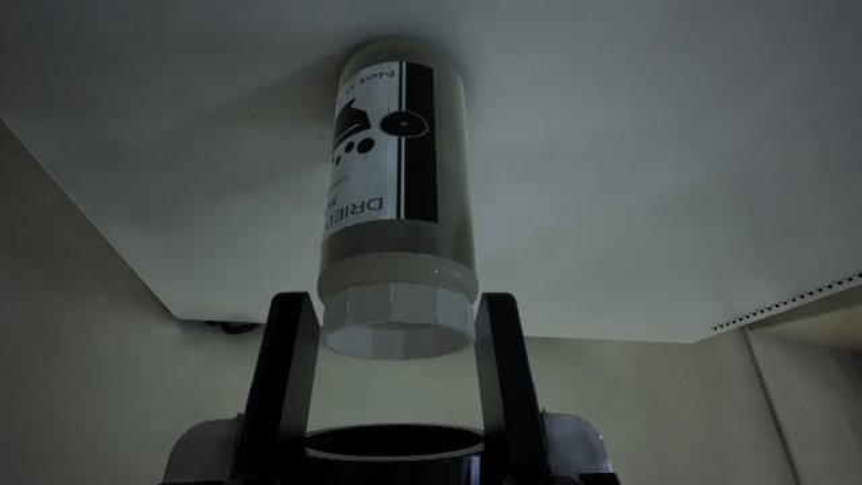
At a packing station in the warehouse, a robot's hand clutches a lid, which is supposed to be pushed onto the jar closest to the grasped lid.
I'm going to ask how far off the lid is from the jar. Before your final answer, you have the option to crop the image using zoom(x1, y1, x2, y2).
zoom(270, 185, 570, 485)
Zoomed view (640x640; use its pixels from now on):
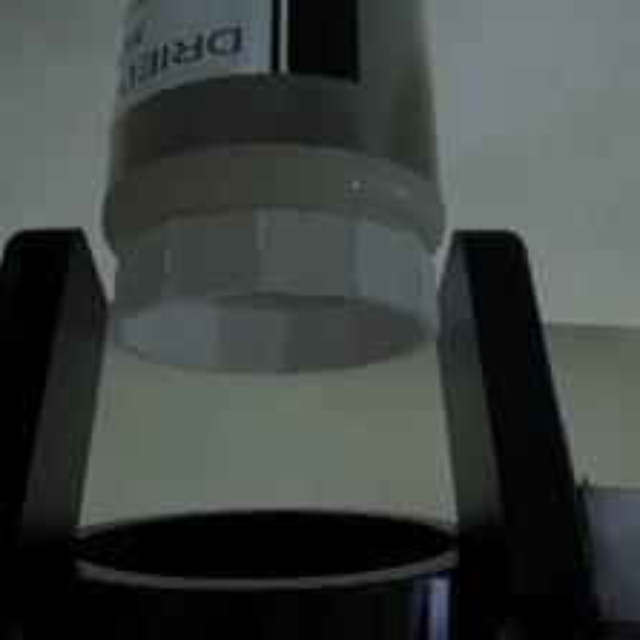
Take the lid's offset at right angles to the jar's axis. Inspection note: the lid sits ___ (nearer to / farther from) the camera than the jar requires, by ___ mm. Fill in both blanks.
Nearer to, 8.6 mm
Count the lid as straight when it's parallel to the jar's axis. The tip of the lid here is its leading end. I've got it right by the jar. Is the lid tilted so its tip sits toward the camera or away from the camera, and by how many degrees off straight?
Tip toward the camera, 12°
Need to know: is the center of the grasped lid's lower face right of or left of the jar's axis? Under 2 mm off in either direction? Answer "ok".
ok
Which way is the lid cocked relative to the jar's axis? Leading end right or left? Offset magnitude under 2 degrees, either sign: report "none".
none
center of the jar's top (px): (274, 338)
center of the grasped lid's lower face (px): (267, 539)
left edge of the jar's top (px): (107, 339)
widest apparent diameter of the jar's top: 329 px
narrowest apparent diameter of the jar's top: 86 px
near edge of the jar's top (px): (275, 288)
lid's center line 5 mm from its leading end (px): (266, 595)
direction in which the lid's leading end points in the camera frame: [0.00, -0.96, 0.26]
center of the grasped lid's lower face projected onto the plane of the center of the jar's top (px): (271, 318)
